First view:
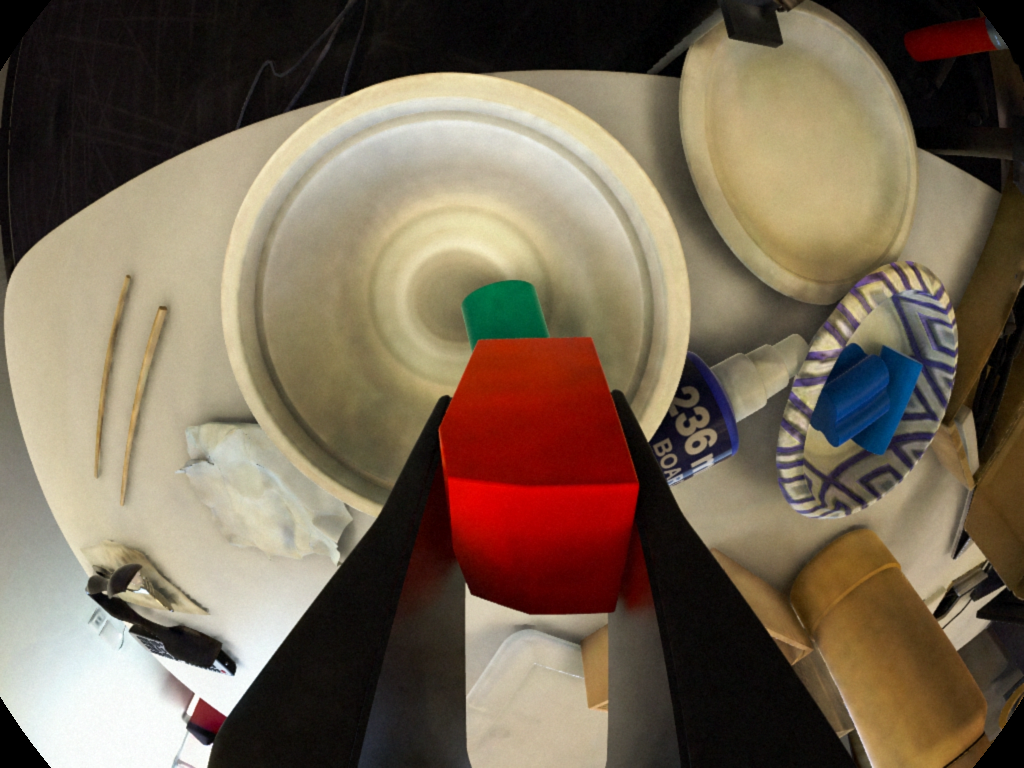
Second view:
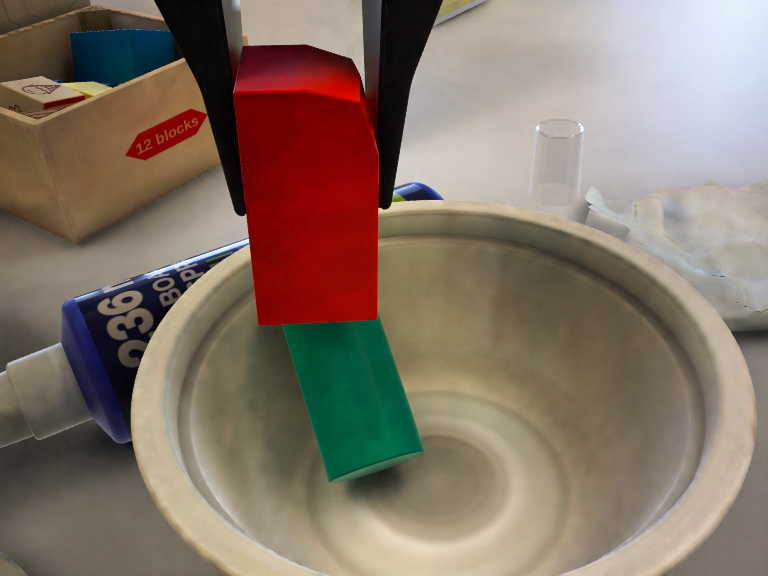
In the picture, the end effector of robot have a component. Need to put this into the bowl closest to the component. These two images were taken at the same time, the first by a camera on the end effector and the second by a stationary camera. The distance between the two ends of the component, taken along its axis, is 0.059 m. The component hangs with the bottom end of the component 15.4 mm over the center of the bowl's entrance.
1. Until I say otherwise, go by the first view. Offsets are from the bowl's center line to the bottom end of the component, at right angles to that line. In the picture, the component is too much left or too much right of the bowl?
Too much right
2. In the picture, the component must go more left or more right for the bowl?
More left
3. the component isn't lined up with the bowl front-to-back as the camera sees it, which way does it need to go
forward, toward the camera
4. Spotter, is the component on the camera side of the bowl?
No
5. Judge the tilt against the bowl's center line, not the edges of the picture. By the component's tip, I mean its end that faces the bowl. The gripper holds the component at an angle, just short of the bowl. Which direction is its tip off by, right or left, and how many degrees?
Right, 3 degrees
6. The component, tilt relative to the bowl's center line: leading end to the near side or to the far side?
near side
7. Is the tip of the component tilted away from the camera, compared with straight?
No
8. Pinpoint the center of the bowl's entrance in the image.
[433, 340]
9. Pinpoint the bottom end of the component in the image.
[536, 389]
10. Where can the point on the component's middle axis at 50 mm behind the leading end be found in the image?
[531, 522]
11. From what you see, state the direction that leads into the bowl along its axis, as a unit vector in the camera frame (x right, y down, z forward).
[0.01, -0.41, 0.91]
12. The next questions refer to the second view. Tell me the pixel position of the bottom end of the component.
[317, 289]
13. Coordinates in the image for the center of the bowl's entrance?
[435, 349]
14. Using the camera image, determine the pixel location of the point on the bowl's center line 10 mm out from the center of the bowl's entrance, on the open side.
[435, 319]
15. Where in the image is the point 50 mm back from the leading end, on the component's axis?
[307, 104]
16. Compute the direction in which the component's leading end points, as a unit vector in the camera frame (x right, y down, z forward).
[-0.01, 0.81, 0.58]
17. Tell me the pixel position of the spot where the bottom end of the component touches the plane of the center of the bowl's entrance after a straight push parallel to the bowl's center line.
[323, 334]
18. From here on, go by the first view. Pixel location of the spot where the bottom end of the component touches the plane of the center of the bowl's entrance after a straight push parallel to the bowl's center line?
[533, 368]
